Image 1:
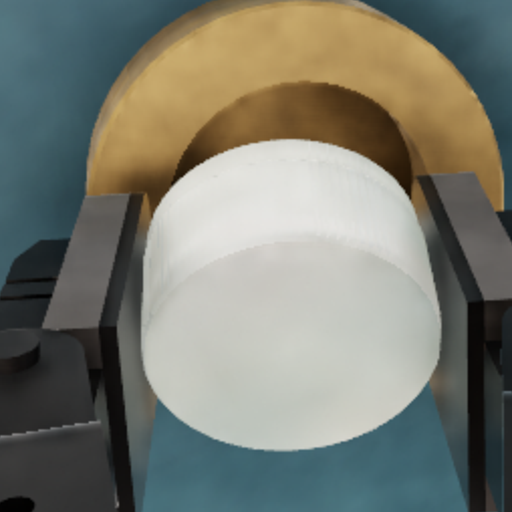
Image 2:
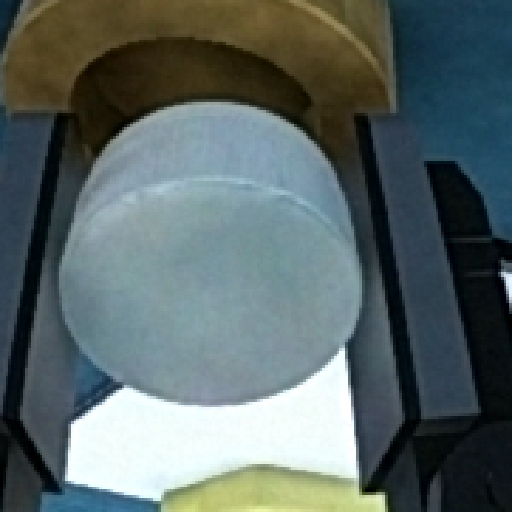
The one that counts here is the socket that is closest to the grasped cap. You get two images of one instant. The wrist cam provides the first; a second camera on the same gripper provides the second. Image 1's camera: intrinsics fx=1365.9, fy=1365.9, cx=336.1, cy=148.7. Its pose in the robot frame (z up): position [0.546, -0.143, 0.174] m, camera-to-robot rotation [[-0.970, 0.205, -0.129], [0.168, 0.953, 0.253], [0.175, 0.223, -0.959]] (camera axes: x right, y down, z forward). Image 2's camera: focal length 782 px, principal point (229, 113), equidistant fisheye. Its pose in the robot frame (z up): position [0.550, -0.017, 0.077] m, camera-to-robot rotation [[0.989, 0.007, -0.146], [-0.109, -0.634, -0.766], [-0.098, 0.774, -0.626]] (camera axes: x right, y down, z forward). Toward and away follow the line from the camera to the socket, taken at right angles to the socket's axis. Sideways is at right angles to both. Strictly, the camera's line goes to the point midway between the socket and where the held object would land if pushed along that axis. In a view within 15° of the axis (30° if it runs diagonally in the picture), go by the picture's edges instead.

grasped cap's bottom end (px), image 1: (283, 247)
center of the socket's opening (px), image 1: (301, 212)
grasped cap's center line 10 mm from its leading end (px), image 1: (289, 309)
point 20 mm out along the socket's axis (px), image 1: (329, 262)
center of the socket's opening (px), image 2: (192, 126)
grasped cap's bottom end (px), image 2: (212, 216)
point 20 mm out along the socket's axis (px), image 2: (170, 265)
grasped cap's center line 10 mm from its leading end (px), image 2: (211, 269)
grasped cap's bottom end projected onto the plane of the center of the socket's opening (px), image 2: (223, 129)
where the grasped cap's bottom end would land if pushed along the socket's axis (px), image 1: (269, 215)

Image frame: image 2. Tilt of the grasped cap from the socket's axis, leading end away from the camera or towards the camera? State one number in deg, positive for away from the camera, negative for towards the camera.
24.5

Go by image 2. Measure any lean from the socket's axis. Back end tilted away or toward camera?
toward

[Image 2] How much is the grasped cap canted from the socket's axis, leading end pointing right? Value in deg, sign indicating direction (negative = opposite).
-3.0

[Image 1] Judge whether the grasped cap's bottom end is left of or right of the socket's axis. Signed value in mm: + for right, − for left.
-3.7

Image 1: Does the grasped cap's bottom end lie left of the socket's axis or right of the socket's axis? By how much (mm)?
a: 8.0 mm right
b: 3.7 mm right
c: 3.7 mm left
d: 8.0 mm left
c

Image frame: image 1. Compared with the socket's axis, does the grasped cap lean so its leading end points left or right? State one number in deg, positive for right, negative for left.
14.1

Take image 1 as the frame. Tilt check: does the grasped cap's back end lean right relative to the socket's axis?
no
